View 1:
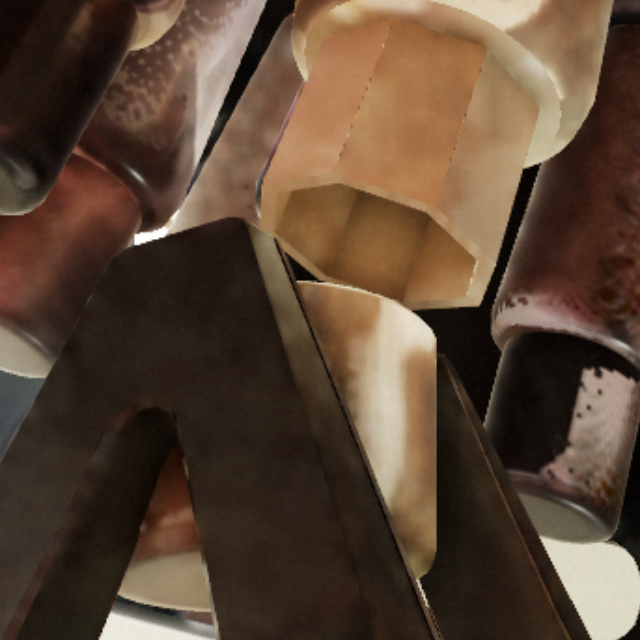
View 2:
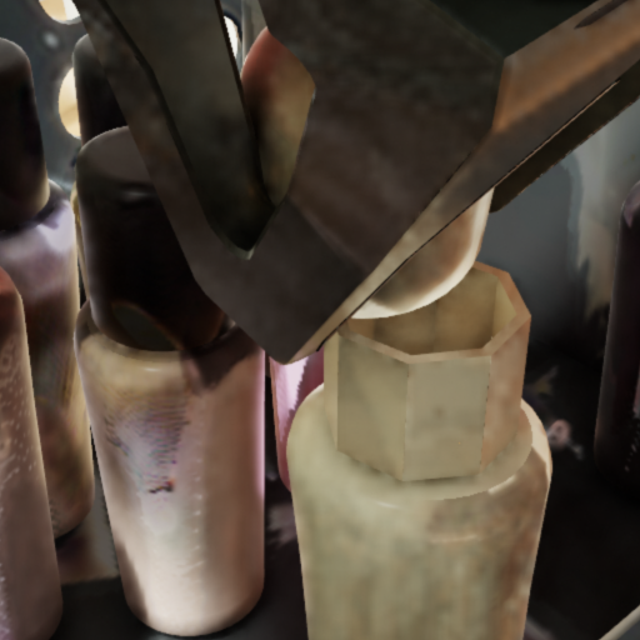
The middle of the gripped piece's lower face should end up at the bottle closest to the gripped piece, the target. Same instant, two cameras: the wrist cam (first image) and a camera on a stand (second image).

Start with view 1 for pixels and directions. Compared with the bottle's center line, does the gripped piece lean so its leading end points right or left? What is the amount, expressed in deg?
left, 18 deg
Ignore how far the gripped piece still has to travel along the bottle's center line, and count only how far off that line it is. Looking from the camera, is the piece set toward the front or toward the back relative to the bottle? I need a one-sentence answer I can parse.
It is set toward the back.
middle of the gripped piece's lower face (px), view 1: [281, 337]
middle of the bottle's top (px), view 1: [372, 246]
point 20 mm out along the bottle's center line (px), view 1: [293, 469]
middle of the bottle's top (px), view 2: [426, 302]
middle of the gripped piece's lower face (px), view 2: [357, 220]
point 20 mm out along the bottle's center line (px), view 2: [436, 136]
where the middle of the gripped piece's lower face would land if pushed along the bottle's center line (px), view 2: [355, 281]
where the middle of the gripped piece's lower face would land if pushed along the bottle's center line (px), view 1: [311, 259]
